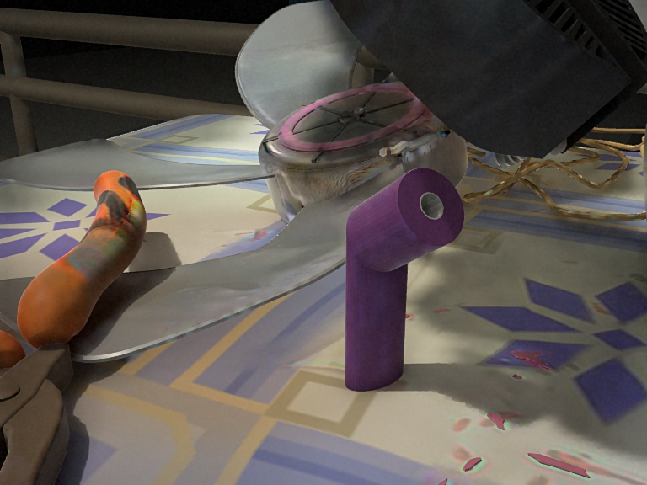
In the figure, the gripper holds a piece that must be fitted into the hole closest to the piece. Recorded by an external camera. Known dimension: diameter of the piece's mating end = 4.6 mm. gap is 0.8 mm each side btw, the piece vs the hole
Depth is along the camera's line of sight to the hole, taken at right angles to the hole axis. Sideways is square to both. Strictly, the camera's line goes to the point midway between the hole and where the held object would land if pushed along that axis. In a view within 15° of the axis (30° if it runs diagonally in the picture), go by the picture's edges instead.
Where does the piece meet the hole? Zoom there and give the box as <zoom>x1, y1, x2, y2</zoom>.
<zoom>380, 130, 540, 290</zoom>
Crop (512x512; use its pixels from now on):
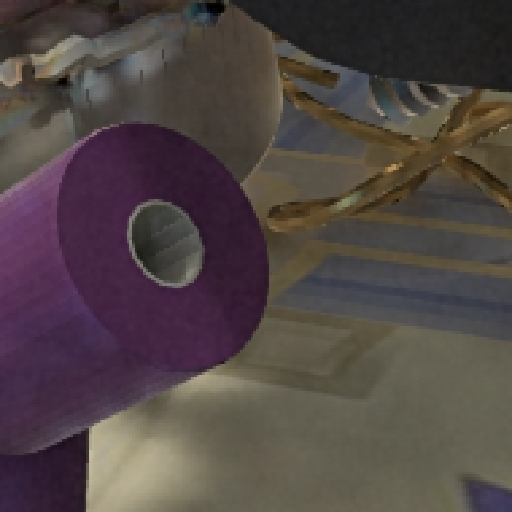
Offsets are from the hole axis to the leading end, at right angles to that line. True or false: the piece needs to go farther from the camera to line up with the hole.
False
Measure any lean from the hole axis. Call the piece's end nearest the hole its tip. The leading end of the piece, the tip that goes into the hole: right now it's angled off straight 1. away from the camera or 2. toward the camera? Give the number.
2
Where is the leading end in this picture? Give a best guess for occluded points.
[367, 106]
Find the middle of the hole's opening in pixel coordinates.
[165, 243]
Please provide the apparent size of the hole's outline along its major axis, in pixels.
83
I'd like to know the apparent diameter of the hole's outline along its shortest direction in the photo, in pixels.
62
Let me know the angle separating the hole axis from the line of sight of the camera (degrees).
43
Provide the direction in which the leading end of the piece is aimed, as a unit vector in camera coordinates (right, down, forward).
[-0.62, 0.31, 0.72]
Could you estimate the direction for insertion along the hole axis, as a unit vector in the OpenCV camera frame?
[-0.46, 0.29, 0.84]
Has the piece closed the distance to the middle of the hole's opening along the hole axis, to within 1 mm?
No
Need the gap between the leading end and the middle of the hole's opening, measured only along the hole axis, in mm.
15.8
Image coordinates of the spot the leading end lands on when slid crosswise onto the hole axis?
[309, 162]
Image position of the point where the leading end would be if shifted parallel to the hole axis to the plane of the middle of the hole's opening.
[223, 190]
